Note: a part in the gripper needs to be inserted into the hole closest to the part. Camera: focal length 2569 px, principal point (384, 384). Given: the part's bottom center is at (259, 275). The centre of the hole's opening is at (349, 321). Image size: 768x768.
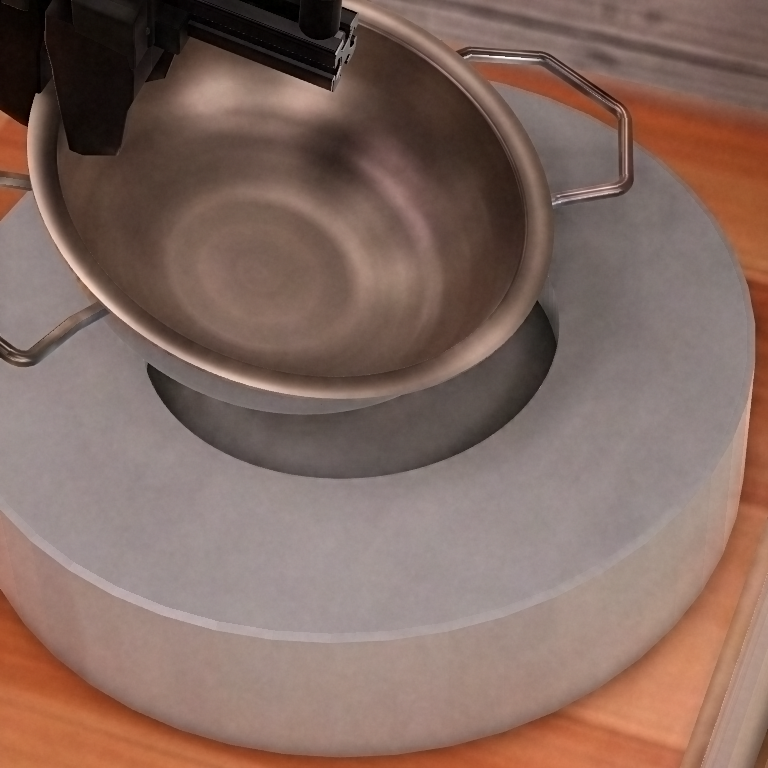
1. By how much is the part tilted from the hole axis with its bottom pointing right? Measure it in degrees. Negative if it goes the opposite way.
-16
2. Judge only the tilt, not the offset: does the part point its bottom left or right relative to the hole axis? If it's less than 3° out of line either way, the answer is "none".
Left
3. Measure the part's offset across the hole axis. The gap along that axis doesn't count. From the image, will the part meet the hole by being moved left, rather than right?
No
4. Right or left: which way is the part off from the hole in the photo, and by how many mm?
Left, 15.9 mm
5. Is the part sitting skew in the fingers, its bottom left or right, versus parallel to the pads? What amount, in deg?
7° left
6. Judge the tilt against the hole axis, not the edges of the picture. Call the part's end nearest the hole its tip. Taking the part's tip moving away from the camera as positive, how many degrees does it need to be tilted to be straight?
-9°
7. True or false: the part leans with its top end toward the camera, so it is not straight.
True
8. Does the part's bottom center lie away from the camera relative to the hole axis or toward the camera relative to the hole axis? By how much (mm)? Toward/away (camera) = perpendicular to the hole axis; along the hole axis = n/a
6.8 mm away
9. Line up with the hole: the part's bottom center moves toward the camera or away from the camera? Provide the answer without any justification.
Toward
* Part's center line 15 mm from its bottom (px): (278, 225)
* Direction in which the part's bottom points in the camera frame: [-0.26, 0.57, 0.78]
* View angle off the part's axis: 40°
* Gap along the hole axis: 6.9 mm
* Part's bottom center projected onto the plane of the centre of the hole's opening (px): (262, 302)
